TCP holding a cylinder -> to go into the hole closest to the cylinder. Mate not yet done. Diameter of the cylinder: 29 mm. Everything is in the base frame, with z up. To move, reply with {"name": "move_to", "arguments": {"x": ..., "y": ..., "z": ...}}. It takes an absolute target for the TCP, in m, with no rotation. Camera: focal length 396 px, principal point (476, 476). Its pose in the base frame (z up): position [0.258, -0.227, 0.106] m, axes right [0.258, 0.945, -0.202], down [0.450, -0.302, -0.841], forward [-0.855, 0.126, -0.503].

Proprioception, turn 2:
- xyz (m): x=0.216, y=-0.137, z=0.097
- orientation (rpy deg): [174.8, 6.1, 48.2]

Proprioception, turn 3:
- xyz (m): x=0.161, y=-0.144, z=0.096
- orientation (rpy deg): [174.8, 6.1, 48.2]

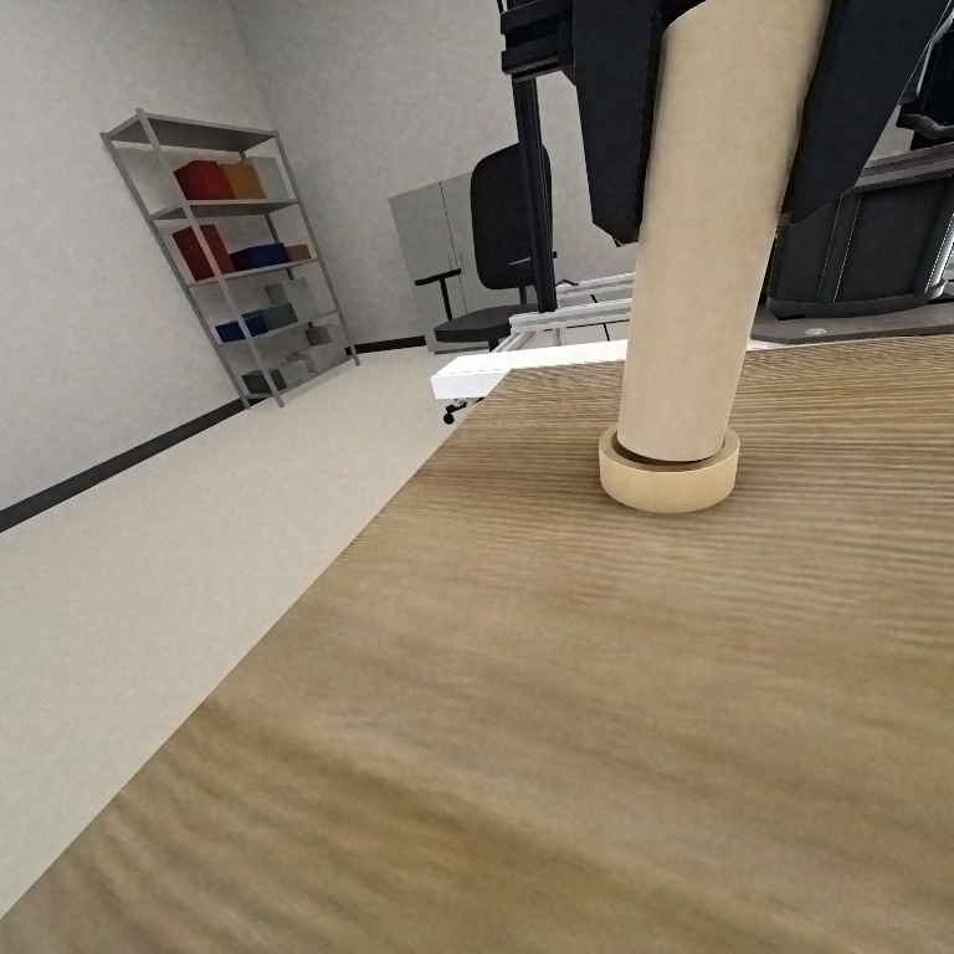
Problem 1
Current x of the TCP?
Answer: 0.161 m
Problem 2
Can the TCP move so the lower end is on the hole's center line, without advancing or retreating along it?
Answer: {"name": "move_to", "arguments": {"x": 0.156, "y": -0.141, "z": 0.096}}
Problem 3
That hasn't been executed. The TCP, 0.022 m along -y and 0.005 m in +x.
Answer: {"name": "move_to", "arguments": {"x": 0.166, "y": -0.166, "z": 0.096}}
